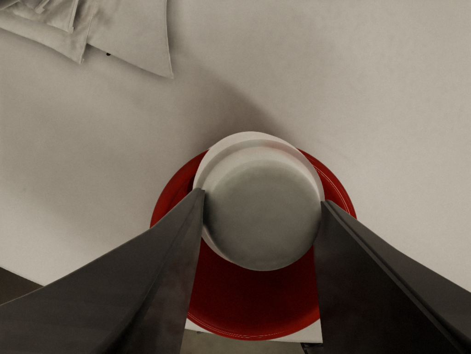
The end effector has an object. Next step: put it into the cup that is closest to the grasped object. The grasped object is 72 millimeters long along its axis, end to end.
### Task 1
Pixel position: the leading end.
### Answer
[250, 186]
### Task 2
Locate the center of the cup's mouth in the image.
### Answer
[255, 246]
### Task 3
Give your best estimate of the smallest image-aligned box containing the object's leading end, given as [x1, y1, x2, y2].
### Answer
[195, 131, 304, 238]
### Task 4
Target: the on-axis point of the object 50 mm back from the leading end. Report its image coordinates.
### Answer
[257, 220]
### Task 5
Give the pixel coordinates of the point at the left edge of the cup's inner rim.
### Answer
[160, 259]
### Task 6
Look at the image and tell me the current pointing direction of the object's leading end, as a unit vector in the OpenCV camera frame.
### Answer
[-0.01, -0.18, 0.98]
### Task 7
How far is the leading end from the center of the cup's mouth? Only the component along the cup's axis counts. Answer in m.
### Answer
0.003 m
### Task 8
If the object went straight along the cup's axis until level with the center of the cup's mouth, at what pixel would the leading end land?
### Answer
[249, 184]
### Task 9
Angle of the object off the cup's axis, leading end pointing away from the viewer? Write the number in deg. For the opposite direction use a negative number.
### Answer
1
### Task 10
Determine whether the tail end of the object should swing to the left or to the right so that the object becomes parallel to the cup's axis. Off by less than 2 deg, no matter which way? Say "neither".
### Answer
neither
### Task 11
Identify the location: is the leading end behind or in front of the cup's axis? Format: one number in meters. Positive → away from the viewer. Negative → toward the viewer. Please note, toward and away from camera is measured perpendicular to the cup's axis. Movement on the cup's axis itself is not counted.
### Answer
-0.027
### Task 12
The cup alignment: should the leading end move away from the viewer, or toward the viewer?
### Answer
away
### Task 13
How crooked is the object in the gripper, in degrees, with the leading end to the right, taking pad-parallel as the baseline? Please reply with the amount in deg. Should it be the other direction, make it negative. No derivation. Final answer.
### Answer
-1
